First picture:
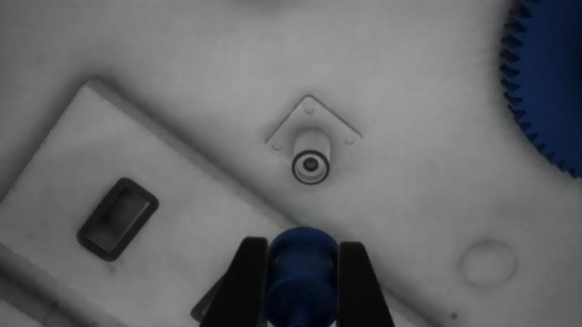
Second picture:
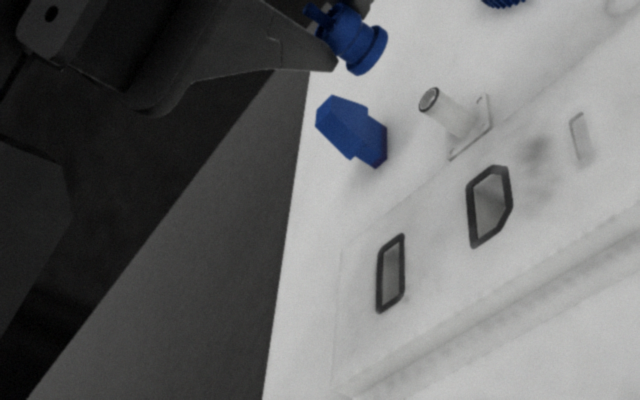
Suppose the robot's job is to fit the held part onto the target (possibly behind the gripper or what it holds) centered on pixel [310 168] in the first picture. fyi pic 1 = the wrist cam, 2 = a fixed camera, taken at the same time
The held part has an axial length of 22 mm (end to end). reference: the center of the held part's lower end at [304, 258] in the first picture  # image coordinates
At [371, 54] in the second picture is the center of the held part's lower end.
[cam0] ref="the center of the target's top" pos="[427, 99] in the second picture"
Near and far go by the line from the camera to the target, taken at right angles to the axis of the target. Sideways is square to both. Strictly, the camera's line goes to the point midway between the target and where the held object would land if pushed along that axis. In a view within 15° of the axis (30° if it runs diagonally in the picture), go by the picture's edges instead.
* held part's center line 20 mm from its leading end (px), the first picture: [299, 324]
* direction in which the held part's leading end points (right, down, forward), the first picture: [0.06, -0.41, 0.91]
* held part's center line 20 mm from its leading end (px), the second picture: [312, 11]
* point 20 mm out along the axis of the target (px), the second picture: [375, 62]
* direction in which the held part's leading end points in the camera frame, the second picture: [0.79, 0.47, 0.40]
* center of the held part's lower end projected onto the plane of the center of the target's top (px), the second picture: [439, 102]
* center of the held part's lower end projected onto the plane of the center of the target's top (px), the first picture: [309, 199]
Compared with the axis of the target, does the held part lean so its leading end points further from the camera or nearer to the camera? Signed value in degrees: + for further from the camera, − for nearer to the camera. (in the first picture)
-1
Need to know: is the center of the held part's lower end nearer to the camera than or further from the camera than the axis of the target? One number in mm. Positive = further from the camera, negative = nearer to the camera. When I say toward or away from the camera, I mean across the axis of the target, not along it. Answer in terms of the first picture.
8
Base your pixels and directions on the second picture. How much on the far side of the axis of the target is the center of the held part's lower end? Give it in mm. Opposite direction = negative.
-8
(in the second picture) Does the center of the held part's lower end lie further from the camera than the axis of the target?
no
